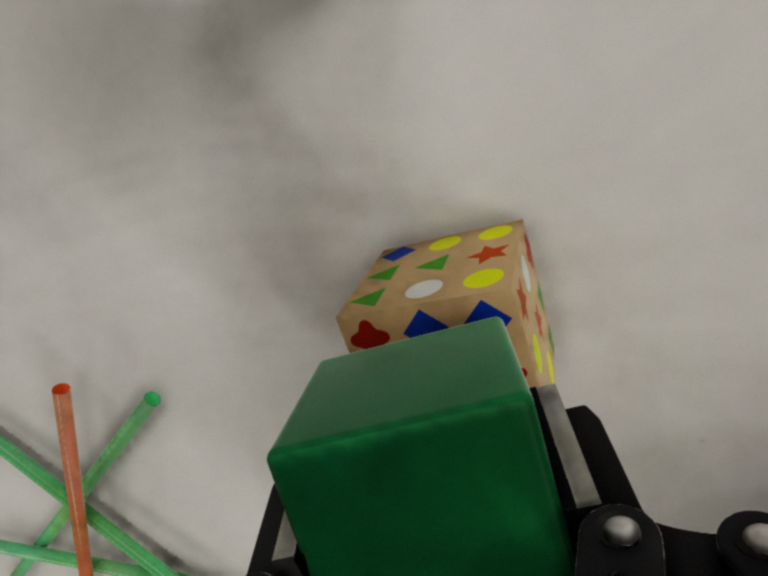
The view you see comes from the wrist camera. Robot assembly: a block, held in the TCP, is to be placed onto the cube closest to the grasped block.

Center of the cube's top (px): (444, 381)
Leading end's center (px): (432, 422)
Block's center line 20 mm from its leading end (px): (431, 461)
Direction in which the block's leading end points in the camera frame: [0.09, -0.23, 0.97]
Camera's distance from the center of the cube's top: 17.2 cm
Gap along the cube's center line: 18.6 mm
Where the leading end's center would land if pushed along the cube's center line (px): (444, 381)
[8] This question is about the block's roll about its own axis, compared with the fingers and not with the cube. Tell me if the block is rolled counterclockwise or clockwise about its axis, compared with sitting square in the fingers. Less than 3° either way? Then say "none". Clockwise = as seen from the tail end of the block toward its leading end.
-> none
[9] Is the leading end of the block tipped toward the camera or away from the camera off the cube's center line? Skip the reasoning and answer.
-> Away
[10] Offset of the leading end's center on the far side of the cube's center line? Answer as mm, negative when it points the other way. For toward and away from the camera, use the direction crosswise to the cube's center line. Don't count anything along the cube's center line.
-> 0.1
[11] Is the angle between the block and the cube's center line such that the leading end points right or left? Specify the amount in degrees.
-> 7° left
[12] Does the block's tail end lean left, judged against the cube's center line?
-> No
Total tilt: 16°
